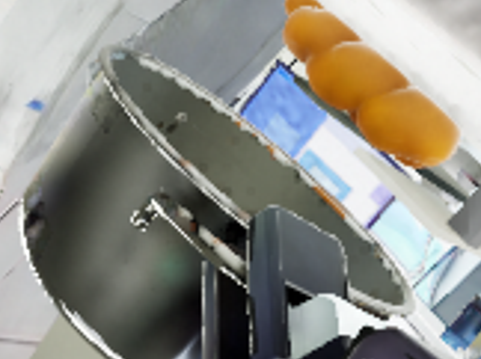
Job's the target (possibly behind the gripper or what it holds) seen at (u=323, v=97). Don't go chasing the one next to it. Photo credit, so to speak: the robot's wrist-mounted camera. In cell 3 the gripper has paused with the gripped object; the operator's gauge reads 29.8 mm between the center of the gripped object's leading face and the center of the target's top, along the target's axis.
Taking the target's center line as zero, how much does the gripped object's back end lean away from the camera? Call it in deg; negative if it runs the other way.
-3

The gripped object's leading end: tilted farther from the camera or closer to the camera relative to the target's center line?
farther

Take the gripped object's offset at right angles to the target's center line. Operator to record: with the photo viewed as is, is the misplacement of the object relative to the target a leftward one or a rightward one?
Rightward

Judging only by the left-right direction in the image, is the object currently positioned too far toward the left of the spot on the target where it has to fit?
No

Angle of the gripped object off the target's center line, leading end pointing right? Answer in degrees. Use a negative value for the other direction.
-1
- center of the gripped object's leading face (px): (266, 169)
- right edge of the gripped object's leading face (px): (416, 295)
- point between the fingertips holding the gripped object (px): (279, 252)
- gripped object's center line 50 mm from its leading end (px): (174, 280)
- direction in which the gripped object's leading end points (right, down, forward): [0.66, -0.73, -0.15]
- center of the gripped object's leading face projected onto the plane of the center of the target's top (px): (326, 100)
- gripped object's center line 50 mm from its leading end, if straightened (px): (175, 277)
